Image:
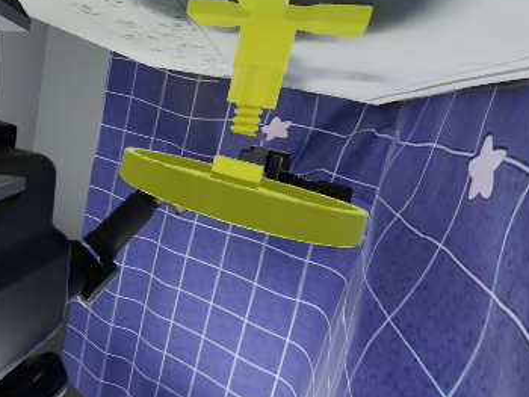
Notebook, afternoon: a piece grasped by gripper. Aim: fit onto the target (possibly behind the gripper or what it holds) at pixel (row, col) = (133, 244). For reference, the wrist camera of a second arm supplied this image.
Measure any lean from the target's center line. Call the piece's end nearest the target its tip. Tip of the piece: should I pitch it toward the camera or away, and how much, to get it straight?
Toward, 8°
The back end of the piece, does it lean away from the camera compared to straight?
No
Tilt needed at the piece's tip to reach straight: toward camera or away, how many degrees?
Toward, 8°
